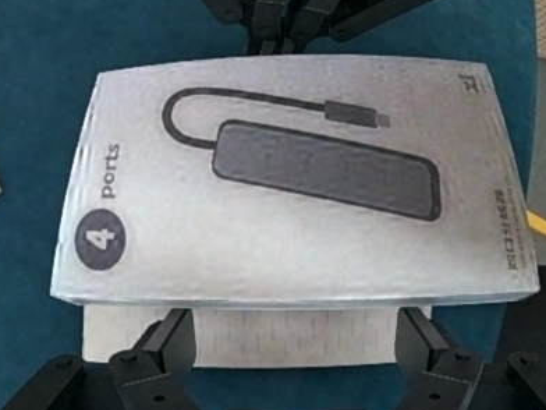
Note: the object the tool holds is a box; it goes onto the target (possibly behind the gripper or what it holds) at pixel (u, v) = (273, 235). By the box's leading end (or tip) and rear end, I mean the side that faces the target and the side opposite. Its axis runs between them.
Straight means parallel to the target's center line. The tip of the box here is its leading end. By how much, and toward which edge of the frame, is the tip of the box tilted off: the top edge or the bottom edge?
15° toward the bottom edge
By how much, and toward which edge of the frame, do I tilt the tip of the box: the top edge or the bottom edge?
15° toward the top edge
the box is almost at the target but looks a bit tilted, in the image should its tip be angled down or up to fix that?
its tip should be angled up.
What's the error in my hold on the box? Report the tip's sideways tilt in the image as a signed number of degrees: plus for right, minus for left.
15°
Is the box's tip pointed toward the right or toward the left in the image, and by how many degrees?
Toward the right, 15°
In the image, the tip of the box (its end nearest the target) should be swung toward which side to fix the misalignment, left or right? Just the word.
left
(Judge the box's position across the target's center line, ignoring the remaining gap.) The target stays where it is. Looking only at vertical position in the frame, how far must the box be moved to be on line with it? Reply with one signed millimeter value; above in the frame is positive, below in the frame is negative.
-19.8 mm
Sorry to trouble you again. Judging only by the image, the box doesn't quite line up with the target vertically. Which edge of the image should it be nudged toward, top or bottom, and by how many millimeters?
Bottom, 19.8 mm
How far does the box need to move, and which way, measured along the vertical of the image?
19.8 mm toward the bottom
